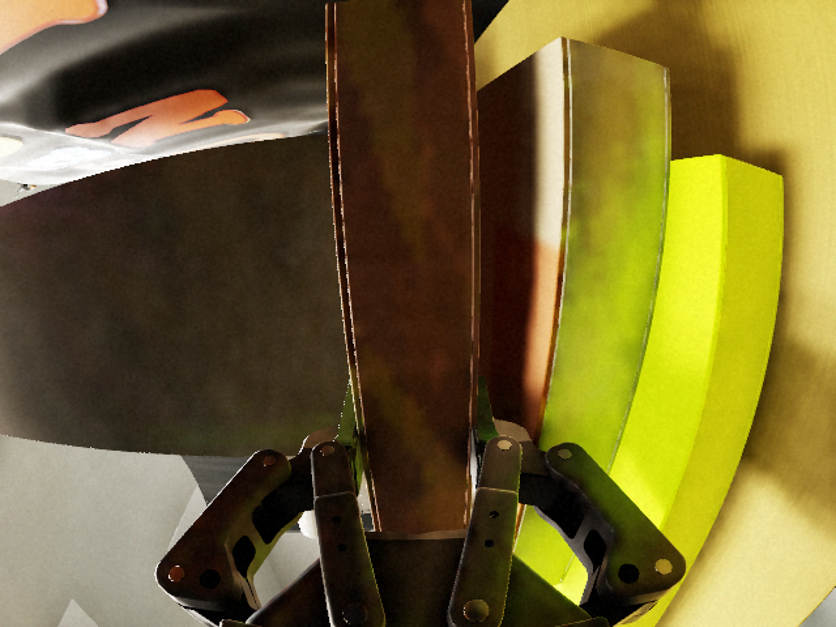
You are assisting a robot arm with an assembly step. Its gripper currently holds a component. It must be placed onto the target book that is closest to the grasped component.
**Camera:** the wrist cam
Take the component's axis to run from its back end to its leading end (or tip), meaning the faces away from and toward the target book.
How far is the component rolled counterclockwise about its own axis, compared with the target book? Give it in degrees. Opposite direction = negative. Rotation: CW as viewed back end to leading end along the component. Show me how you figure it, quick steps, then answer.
Across its leading end, its midline runs from [435, 73] to [443, 504]
Matched to the target book, that would run from [435, 73] to [443, 503]
So it's rolled about 1° counterclockwise
Answer: 1

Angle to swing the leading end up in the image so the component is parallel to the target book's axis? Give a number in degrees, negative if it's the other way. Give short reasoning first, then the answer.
Leading end at [443, 333]
30 mm back along its center line: [387, 336]
If it were straight, that would be at [387, 337]
The difference has a component of 0.3 px up in the image
At about 1.87 px/mm, that's 0.3 / 1.87 = 0.2 mm
Its back end leans asin(0.2 / 30) = 0° that way
Answer: 0

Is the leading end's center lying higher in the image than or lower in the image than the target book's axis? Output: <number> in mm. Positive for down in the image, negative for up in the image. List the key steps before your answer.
Leading end at [443, 333], target book at [470, 335]
Gap along the axis ≈ 11.8 mm
Pushed straight on, it lands at [464, 331]
Its miss has a component of 4.1 px up in the image
Scale that way ≈ 1.88 px/mm
Offset = 4.1 / 1.88 = 2.2 mm
Answer: -2.2

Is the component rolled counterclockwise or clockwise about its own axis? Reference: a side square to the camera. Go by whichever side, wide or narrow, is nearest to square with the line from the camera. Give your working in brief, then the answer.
Across its leading end, its midline runs from [435, 73] to [443, 504]
Square to the camera, that would run from [425, 112] to [455, 554]
So it's rolled about 23° clockwise
Answer: Clockwise

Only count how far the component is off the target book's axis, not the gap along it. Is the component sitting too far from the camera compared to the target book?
Yes

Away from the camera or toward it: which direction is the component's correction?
Toward the camera.

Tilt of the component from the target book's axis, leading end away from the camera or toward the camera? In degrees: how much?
4° toward

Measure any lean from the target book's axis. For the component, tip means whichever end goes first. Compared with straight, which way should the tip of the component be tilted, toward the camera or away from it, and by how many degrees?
Away from the camera, 4°

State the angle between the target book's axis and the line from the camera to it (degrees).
75

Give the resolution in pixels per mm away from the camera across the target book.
0.5

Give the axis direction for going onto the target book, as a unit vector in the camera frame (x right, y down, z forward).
[0.99, -0.06, 0.13]
